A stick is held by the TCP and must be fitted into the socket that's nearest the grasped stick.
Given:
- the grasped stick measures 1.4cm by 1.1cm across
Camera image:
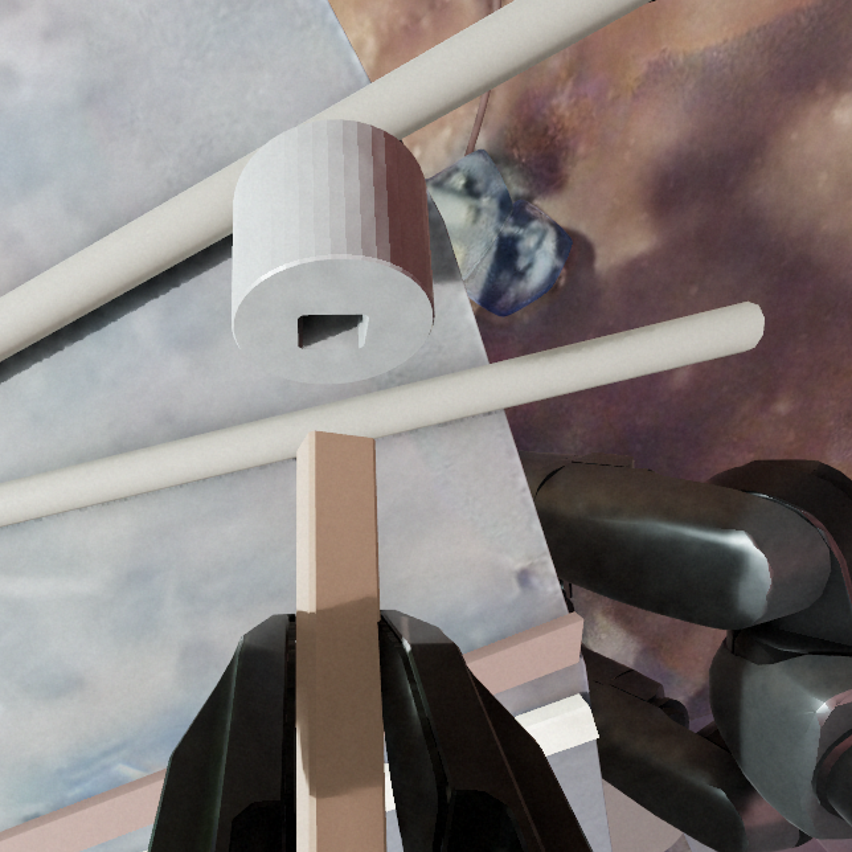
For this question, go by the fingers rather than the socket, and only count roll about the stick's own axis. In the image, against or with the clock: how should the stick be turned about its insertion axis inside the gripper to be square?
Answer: against the clock
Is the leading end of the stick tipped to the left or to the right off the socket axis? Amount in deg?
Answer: 0.7° right
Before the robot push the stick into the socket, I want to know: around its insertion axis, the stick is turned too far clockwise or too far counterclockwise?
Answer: Too far clockwise
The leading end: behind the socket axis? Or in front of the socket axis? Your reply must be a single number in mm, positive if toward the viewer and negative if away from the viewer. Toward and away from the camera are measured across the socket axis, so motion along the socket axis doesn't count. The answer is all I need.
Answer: 4
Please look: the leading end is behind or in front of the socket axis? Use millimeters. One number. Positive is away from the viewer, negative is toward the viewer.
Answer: -4
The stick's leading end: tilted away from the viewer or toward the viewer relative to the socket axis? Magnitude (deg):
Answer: 1.4° away
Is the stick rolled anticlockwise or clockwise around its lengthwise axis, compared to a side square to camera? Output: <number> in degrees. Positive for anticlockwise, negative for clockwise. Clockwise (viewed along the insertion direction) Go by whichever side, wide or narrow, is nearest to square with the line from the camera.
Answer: -19.1
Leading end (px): [335, 445]
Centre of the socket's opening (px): [332, 332]
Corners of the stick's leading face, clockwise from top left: [310, 429], [377, 438], [357, 460], [295, 452]
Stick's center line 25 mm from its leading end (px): [336, 563]
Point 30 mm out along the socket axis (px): [335, 458]
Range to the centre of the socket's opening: 13.2 cm
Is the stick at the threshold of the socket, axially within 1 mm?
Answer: No
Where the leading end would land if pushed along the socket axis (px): [332, 321]
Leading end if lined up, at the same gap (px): [335, 453]
